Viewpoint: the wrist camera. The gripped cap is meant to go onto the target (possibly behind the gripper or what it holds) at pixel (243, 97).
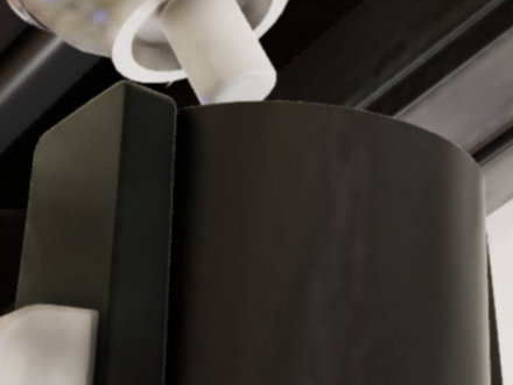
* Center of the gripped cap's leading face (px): (293, 181)
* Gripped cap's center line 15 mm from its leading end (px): (285, 289)
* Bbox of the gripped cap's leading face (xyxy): [106, 98, 484, 240]
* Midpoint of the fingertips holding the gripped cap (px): (276, 163)
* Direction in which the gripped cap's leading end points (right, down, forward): [0.08, -0.88, 0.48]
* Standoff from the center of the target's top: 16.2 mm
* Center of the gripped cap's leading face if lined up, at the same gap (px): (293, 190)
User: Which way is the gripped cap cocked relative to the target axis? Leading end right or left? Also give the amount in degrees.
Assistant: 30° right
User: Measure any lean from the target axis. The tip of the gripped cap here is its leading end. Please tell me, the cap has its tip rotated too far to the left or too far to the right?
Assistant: Too far to the right.
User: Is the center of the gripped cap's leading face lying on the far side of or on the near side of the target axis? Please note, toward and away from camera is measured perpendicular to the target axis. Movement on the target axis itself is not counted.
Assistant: Near side
